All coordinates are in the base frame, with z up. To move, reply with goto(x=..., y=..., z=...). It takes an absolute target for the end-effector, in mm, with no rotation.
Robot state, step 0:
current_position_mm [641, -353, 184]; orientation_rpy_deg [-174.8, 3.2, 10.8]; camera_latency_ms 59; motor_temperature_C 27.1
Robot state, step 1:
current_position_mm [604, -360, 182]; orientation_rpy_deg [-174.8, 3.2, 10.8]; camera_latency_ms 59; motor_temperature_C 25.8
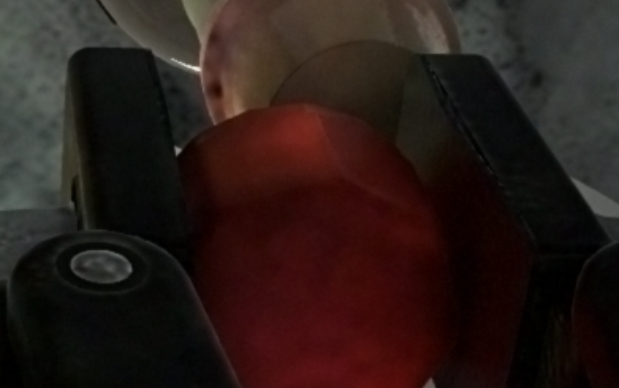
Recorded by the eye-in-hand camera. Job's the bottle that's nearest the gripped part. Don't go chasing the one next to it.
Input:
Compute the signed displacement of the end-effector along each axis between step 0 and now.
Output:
[-37, -7, -2]
